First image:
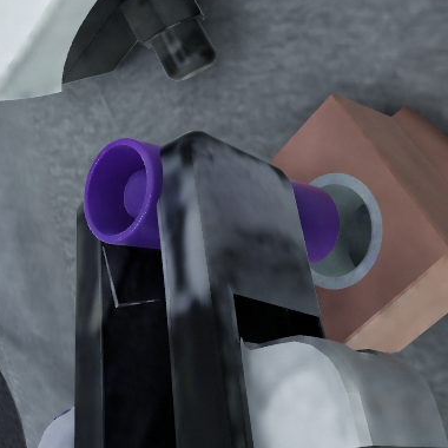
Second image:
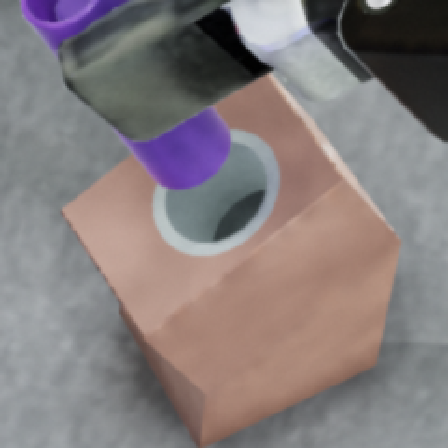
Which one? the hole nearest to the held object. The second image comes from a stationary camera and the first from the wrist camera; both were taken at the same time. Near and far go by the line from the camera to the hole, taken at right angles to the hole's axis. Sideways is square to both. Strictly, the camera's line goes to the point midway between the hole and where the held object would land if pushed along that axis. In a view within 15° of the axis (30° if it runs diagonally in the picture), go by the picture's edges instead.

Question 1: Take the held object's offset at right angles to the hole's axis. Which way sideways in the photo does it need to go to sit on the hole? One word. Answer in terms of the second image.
left

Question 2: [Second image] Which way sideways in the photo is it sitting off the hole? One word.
right

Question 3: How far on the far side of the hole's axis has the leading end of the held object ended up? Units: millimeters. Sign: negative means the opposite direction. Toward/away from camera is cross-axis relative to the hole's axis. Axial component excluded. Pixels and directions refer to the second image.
1

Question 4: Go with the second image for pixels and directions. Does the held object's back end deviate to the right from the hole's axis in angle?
yes

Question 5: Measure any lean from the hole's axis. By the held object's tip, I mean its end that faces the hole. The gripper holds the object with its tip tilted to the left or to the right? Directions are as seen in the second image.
The tip is tilted to the left.

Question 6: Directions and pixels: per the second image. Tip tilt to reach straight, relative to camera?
3° away from the camera.

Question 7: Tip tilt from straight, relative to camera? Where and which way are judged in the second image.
3° toward the camera.
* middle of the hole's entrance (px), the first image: (332, 229)
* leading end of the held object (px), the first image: (305, 224)
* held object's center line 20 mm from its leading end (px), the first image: (235, 211)
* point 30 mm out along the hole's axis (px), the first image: (220, 209)
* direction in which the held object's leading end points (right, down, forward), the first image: [0.67, 0.24, 0.70]
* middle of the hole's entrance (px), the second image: (215, 191)
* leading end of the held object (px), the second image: (189, 151)
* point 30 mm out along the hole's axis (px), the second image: (129, 105)
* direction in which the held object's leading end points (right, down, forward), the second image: [0.34, 0.47, 0.81]
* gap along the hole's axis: 10 mm
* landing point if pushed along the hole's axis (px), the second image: (218, 180)
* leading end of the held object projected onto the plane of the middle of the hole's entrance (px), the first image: (340, 230)
